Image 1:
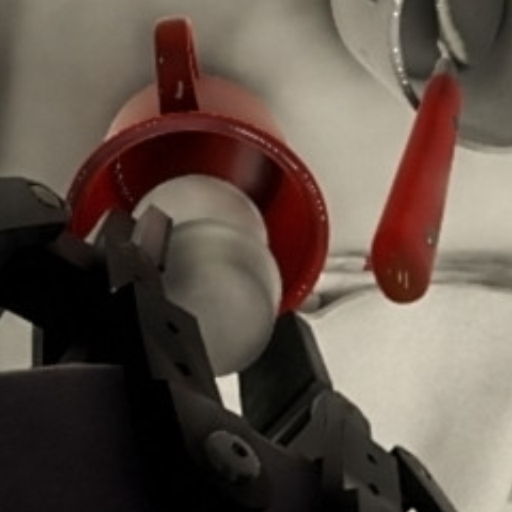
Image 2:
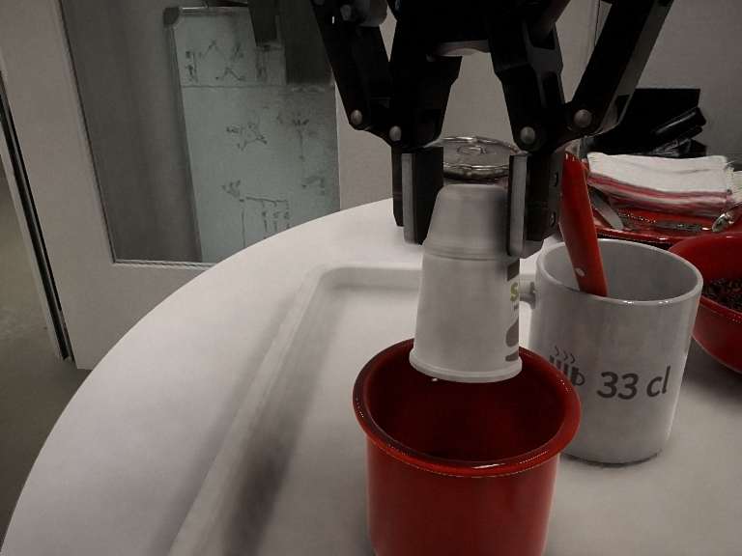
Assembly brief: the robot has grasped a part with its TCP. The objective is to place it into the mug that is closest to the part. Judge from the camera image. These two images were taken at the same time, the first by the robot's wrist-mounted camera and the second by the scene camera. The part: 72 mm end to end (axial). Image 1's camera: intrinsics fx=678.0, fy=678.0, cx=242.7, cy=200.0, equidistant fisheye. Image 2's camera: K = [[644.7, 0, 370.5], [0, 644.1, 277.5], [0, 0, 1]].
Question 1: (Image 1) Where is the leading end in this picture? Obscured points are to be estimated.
[196, 245]
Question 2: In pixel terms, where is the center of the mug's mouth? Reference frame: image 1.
[195, 245]
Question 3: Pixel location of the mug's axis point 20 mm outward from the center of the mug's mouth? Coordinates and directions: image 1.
[194, 275]
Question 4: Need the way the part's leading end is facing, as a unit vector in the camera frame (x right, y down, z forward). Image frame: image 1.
[-0.11, -0.18, 0.98]
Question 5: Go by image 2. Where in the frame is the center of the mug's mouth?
[465, 391]
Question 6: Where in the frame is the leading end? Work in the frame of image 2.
[464, 363]
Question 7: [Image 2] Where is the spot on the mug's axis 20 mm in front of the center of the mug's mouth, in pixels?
[467, 349]
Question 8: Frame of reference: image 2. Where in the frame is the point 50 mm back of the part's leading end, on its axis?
[471, 242]
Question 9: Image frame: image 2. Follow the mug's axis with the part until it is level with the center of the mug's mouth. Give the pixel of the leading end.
[463, 383]
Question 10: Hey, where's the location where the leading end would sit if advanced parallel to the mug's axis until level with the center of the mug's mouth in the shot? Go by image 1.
[196, 231]
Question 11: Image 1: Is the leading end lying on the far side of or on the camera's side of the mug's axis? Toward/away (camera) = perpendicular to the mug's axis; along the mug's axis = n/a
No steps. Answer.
camera's side
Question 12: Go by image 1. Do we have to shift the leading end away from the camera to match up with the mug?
yes
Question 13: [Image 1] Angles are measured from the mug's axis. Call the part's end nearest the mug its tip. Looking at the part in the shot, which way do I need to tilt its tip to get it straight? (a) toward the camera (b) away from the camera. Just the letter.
a
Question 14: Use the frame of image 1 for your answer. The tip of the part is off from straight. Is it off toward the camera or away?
away
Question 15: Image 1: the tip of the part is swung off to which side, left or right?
left
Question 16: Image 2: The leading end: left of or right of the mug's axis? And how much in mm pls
left, 1 mm
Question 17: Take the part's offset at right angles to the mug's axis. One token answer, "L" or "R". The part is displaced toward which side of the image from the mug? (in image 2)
L
